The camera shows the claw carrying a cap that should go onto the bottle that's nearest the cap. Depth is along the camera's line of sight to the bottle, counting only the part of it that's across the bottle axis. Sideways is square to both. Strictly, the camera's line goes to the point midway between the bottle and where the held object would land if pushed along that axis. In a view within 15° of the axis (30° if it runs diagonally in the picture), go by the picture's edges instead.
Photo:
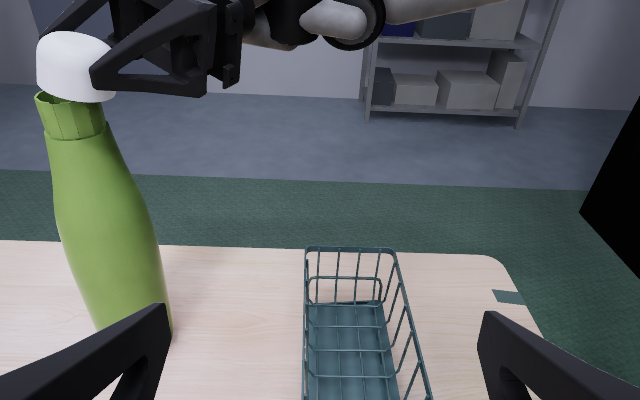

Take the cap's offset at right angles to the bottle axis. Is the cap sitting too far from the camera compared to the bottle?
No

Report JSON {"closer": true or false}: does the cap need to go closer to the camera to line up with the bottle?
{"closer": false}

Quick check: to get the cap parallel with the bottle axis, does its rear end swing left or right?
Left

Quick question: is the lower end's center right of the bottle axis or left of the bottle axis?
Right

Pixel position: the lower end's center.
[77, 86]

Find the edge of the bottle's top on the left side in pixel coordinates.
[33, 97]

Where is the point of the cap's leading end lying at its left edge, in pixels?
[36, 82]

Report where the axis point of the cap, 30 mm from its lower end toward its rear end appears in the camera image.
[79, 40]

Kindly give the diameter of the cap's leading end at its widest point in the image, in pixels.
80 px

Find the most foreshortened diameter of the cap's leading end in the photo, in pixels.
28 px

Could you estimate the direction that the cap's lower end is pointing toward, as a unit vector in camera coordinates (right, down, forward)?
[-0.33, 0.80, 0.50]

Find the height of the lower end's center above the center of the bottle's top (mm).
8 mm

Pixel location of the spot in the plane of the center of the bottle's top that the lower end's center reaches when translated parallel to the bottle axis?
[81, 99]
